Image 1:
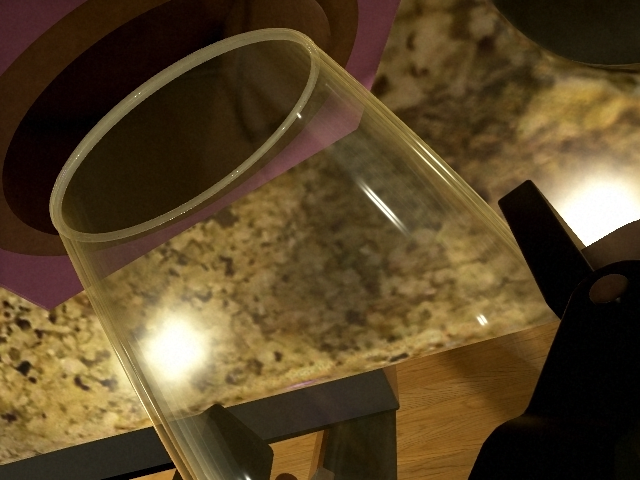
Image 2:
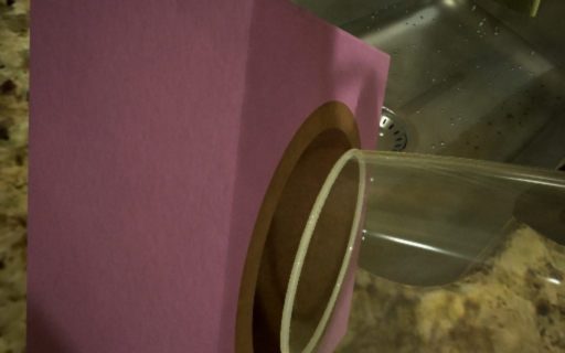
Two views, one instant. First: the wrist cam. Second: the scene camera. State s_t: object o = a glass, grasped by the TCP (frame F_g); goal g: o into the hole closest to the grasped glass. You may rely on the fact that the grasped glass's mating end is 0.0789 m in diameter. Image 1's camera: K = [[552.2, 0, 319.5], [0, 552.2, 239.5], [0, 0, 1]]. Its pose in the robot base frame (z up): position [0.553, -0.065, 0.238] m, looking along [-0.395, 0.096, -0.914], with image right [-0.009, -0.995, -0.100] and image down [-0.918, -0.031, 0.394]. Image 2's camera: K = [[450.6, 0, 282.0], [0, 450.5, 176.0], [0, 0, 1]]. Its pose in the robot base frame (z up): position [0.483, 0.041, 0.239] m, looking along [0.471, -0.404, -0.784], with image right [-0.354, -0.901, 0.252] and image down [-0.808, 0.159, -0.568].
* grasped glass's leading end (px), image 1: (195, 143)
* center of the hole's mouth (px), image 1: (187, 130)
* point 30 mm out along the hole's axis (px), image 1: (260, 235)
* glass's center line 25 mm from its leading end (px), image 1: (261, 230)
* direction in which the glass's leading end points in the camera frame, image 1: [-0.61, -0.79, 0.11]
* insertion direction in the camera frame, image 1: [-0.57, -0.80, 0.20]
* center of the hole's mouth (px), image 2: (315, 252)
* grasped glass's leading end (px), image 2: (326, 254)
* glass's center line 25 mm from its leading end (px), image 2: (406, 281)
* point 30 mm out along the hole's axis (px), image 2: (410, 279)
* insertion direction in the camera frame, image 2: [-0.90, -0.19, 0.40]
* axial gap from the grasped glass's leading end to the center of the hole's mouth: 4 mm
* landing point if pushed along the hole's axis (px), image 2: (314, 251)
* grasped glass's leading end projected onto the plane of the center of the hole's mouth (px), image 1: (186, 130)
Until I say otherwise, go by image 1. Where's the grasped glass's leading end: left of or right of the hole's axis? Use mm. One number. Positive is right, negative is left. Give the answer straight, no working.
0
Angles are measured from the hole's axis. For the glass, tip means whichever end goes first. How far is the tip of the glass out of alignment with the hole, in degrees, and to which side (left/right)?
2 degrees, left
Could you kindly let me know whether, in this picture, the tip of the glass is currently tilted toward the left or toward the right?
The tip is tilted toward the left.
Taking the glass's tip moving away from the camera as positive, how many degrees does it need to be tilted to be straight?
5°
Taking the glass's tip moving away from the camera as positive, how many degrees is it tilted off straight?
-5°
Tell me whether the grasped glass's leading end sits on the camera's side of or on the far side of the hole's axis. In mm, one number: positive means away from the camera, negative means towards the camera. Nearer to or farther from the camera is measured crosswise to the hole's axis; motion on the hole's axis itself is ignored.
0
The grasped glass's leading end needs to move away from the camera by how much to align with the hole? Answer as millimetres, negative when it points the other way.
0
